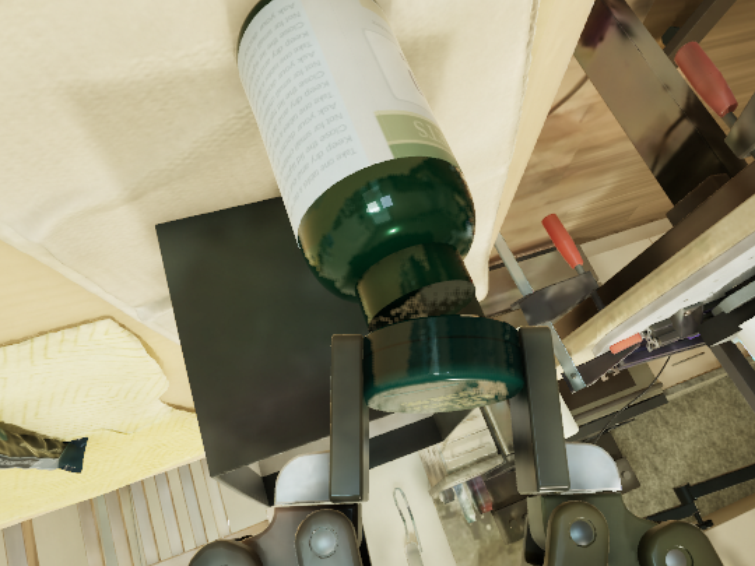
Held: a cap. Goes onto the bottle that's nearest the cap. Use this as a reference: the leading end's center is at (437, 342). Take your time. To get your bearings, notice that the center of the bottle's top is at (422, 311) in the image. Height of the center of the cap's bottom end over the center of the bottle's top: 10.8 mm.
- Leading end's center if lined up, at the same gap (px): (437, 347)
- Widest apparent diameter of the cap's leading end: 160 px
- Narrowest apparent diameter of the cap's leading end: 49 px
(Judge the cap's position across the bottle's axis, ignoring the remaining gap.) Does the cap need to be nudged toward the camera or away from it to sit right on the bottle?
Away from it
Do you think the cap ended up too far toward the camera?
Yes
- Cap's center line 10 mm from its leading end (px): (441, 381)
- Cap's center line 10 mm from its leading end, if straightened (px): (453, 379)
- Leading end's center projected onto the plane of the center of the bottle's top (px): (422, 305)
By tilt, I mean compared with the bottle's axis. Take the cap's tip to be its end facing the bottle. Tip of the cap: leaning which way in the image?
Right
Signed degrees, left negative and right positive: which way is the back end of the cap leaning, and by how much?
-17°
